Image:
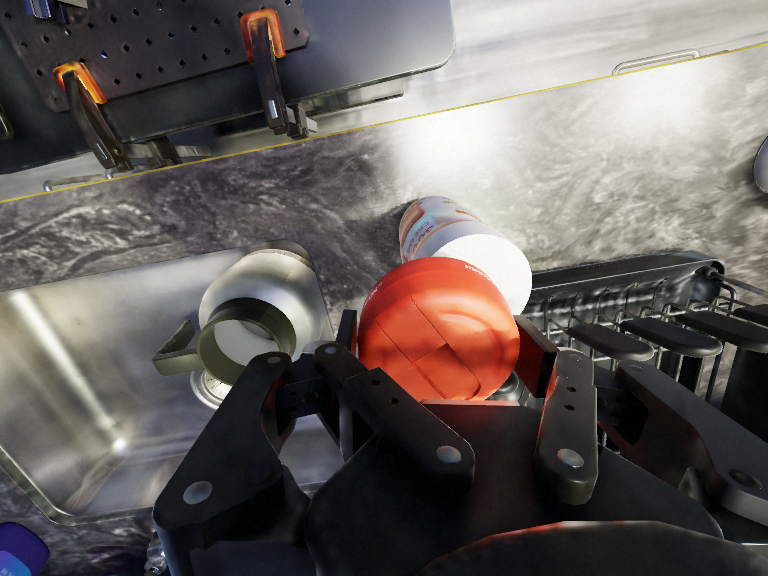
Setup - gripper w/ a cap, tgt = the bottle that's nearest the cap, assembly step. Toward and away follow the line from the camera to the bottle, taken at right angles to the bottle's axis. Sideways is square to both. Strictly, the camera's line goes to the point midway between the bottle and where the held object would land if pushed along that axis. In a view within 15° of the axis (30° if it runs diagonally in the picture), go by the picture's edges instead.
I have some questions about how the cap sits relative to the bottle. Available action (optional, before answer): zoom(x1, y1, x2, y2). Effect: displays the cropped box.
zoom(270, 130, 670, 530)
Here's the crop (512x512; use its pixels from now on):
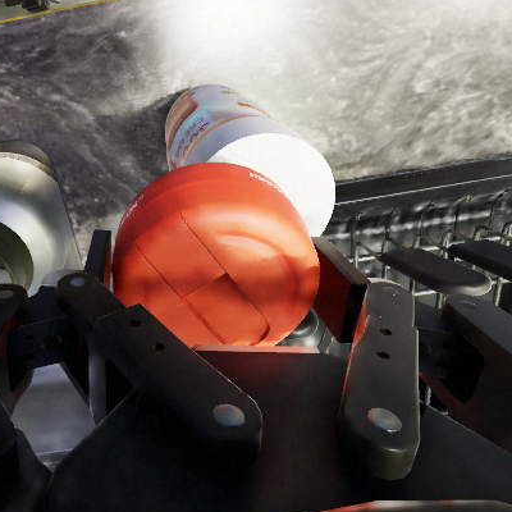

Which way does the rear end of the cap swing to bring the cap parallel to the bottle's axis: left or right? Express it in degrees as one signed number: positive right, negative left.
3.5

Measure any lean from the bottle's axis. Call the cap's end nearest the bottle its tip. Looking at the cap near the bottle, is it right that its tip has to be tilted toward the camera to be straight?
No

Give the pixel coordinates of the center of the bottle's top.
(259, 208)

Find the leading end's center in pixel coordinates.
(205, 245)

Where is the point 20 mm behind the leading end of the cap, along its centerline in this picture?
(212, 277)

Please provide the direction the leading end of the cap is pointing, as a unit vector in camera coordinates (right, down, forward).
[-0.01, -0.49, 0.87]

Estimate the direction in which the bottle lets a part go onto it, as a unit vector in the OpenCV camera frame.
[-0.02, -0.39, 0.92]

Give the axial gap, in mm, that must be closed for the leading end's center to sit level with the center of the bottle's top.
19.3 mm

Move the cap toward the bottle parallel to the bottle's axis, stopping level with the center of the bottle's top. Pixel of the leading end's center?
(198, 225)
